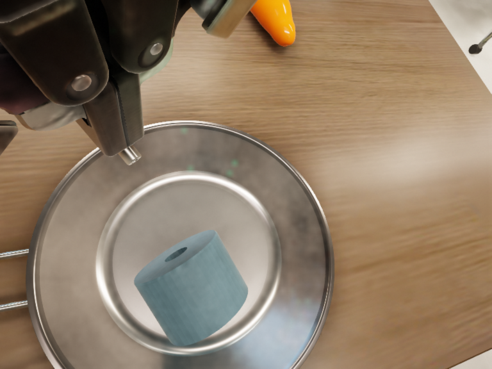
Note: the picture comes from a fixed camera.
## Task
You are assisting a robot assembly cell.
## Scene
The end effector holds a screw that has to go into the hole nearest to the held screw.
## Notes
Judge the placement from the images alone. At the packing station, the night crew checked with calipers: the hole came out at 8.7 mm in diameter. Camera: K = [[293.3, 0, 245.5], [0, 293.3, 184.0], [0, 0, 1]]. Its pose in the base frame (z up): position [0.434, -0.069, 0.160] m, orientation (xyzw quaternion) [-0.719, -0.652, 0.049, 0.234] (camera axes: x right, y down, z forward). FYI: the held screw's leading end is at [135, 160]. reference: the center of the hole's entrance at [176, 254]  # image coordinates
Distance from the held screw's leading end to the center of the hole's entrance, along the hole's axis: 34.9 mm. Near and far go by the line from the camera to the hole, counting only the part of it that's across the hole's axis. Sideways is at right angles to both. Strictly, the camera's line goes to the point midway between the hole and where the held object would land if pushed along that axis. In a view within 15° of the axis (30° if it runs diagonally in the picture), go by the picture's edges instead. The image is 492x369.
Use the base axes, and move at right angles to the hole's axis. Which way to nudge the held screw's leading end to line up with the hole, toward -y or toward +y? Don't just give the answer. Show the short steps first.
Move to the right ≈ -4.0 mm, along [-0.43, 0.89, 0.13]
Move further from the camera ≈ -0.2 mm, along [-0.38, -0.05, -0.92]
y: -4.0 × 0.89 + -0.2 × -0.05 = -3.6 mm
Answer: -y
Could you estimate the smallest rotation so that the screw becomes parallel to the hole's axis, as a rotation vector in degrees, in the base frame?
[-4, 0, -8]
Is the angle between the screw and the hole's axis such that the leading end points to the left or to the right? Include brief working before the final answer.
Leading end at [135, 160]
10 mm back along its center line: [115, 136]
If it were straight, that would be at [119, 134]
The difference has a component of 4.9 px to the left
At about 3.14 px/mm, that's 4.9 / 3.14 = 1.6 mm
Its tail end leans asin(1.6 / 10) = 9° that way, so its leading end points to the right
Answer: Right
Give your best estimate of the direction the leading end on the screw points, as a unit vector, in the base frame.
[0.74, 0.58, -0.32]
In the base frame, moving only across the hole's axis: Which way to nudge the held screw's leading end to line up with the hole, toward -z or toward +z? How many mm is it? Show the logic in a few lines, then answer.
Move to the right ≈ -4.0 mm, along [-0.43, 0.89, 0.13]
Move further from the camera ≈ -0.2 mm, along [-0.38, -0.05, -0.92]
z: -4.0 × 0.13 + -0.2 × -0.92 = -0.3 mm
Answer: -z, 0.3 mm
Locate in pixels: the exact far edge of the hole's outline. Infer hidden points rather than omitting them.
[174, 251]
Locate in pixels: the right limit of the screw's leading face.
[142, 155]
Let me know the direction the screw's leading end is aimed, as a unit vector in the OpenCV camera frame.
[0.59, 0.79, 0.17]
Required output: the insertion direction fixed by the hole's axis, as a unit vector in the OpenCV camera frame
[0.47, 0.87, 0.14]
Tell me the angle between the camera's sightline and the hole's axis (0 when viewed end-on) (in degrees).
77°
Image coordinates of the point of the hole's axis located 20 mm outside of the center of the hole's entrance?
[146, 204]
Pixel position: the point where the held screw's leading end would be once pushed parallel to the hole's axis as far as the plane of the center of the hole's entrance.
[186, 247]
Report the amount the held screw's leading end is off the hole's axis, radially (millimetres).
4.0 mm
